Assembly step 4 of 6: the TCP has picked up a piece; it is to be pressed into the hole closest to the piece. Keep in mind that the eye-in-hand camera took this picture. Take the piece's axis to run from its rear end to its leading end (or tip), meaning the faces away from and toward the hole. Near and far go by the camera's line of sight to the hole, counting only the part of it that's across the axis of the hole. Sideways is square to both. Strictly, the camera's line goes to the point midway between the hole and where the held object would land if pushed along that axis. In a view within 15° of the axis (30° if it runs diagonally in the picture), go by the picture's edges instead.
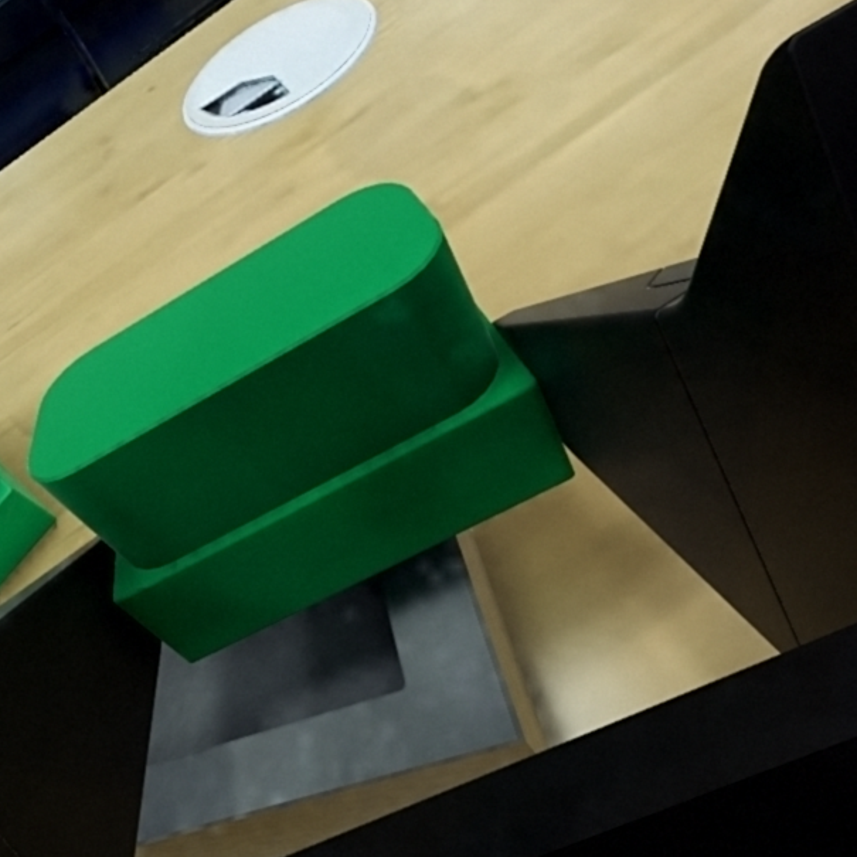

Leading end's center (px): [348, 501]
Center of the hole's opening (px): [207, 646]
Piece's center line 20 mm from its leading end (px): [288, 421]
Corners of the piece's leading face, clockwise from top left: [182, 519], [490, 355], [578, 476], [188, 666]
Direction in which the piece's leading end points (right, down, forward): [0.49, 0.66, 0.57]
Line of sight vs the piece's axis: 46 degrees
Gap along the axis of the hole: 9 mm
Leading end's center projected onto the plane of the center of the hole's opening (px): [366, 525]

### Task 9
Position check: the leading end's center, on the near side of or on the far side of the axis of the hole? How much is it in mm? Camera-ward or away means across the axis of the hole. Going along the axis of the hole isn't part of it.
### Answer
9 mm to the near side

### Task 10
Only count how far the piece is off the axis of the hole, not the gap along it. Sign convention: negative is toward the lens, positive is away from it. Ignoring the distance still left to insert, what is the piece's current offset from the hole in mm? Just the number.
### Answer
-9

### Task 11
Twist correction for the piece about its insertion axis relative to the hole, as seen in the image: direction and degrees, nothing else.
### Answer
clockwise 6°

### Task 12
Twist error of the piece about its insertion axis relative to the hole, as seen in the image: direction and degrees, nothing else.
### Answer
counterclockwise 6°

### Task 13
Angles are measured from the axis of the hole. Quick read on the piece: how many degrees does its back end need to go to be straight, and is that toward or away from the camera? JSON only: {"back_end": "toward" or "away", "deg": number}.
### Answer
{"back_end": "toward", "deg": 10}

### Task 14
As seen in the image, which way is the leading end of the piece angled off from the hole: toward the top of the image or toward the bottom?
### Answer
bottom

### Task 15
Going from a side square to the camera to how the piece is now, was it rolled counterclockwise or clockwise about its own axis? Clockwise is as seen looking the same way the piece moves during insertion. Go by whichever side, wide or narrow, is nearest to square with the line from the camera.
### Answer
Clockwise
